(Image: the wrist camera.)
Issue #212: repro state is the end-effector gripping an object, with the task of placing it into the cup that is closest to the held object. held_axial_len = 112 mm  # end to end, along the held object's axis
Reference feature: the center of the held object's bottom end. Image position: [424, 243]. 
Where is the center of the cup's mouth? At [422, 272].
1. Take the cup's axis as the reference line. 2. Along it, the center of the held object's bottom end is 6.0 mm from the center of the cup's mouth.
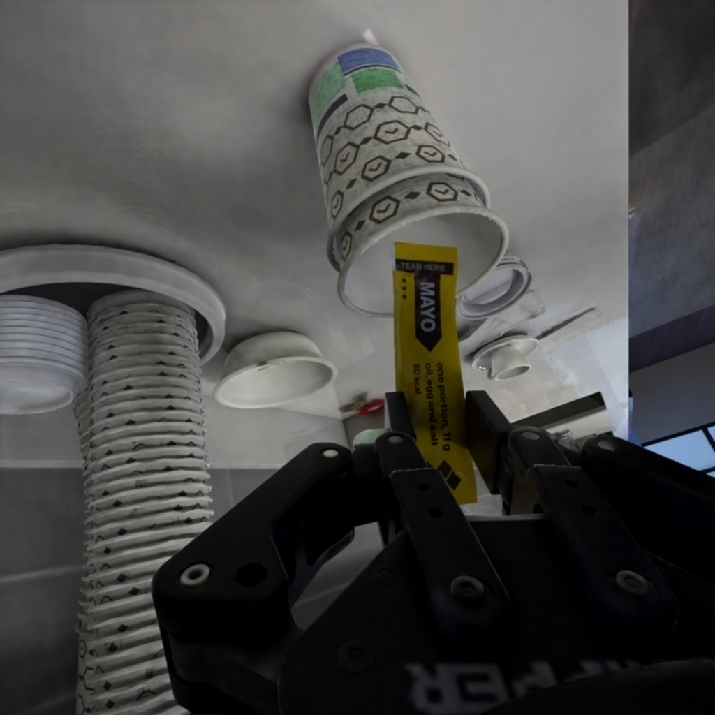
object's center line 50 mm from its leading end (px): [430, 350]
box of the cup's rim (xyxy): [343, 213, 502, 315]
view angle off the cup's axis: 60°
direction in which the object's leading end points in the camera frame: [0.00, -0.95, 0.32]
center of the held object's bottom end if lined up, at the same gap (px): [426, 281]
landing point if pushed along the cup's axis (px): [420, 233]
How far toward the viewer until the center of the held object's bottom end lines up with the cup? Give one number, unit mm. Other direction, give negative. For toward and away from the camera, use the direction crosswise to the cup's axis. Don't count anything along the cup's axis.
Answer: -32.7
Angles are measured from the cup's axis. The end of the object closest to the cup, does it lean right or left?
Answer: It leans right.
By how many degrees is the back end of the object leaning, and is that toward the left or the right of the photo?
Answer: 15°, toward the left.
